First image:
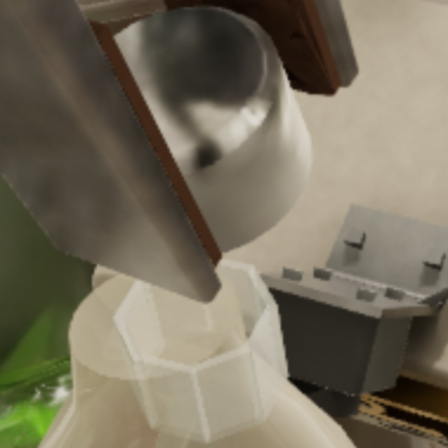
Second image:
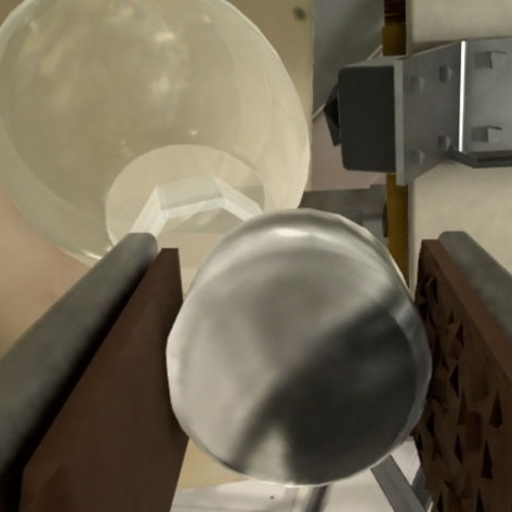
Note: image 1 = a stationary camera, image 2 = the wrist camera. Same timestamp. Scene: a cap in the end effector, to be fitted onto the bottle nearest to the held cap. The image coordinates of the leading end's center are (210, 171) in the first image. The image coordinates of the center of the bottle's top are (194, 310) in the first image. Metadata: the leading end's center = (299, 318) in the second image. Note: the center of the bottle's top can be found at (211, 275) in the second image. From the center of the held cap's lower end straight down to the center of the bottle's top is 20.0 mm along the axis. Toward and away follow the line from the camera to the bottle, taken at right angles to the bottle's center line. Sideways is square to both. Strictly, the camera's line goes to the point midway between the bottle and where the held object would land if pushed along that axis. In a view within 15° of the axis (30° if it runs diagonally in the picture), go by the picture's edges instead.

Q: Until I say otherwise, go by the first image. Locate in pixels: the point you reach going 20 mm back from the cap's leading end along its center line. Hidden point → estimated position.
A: (167, 81)

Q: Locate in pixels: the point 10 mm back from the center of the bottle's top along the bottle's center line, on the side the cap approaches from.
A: (184, 262)

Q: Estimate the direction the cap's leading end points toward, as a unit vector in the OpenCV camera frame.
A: [0.32, 0.51, 0.80]

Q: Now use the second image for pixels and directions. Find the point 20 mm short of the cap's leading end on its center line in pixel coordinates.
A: (298, 388)

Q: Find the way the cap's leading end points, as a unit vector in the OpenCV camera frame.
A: [-0.02, -0.47, 0.88]

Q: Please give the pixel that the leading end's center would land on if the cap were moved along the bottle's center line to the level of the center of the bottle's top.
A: (270, 269)

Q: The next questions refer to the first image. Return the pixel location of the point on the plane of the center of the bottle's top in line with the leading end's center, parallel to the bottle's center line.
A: (228, 270)

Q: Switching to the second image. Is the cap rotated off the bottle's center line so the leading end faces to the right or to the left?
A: Right

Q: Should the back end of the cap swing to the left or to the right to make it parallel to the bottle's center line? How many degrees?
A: Right, 12 degrees

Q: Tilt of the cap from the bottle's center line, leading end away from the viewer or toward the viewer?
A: Away

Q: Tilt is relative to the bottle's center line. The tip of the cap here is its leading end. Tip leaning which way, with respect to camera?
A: Away from the camera.

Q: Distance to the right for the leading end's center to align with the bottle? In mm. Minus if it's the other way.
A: -8.8

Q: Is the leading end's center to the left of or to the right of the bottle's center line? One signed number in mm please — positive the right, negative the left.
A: +8.8

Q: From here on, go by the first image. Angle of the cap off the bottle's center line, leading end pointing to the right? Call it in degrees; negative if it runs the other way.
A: +10
